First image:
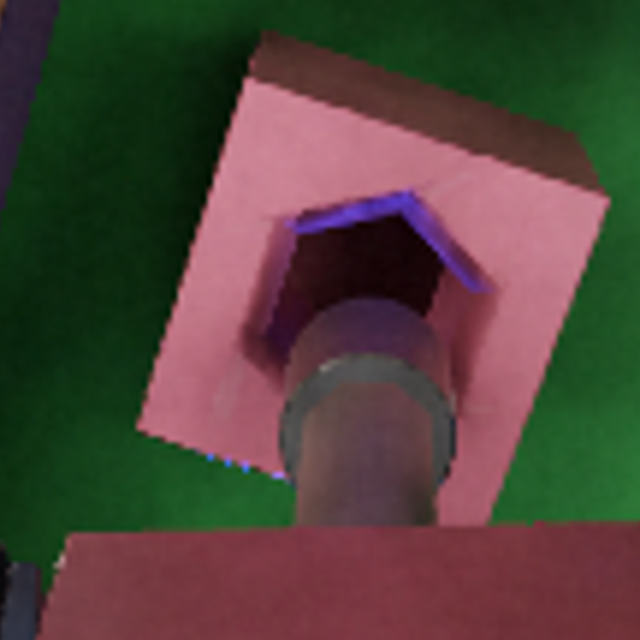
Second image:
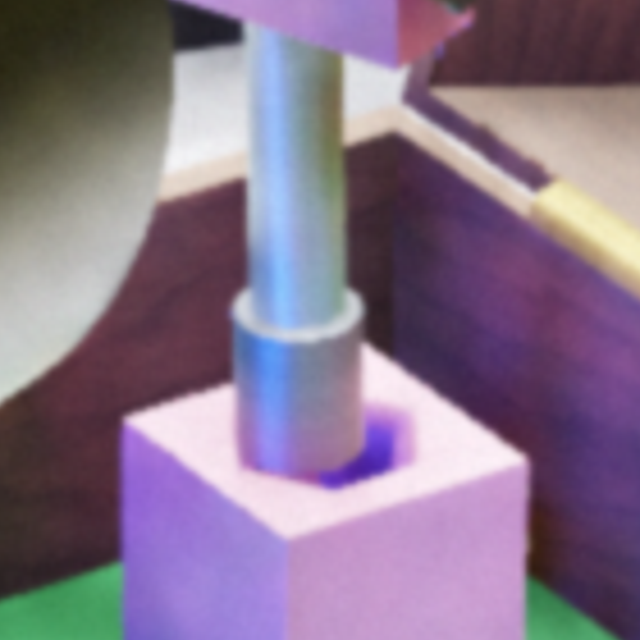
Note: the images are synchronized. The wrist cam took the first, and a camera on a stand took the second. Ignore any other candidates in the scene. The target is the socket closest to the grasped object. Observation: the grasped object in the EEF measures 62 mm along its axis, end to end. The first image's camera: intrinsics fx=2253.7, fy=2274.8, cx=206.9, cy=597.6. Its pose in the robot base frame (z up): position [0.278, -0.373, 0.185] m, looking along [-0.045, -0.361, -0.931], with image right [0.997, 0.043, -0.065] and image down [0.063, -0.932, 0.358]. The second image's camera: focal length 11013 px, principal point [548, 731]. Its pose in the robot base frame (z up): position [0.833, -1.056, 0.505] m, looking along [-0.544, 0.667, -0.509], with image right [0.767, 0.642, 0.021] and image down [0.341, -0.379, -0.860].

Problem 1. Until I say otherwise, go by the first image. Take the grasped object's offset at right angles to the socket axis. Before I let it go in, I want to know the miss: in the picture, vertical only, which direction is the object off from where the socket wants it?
Down
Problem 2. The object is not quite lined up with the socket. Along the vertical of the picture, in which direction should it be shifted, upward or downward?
Upward
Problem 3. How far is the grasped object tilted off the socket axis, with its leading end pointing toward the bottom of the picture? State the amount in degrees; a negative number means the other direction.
-2
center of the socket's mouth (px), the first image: [367, 318]
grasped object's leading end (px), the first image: [368, 376]
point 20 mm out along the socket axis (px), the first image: [367, 399]
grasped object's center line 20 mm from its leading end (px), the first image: [366, 473]
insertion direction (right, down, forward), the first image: [0.07, -0.36, 0.93]
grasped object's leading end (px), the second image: [299, 444]
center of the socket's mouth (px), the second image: [324, 438]
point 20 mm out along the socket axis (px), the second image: [327, 237]
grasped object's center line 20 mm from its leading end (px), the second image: [296, 245]
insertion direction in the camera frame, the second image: [-0.02, 0.86, 0.51]
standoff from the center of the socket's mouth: 1.0 mm
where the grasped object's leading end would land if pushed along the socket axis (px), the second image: [299, 454]
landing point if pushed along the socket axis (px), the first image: [368, 372]
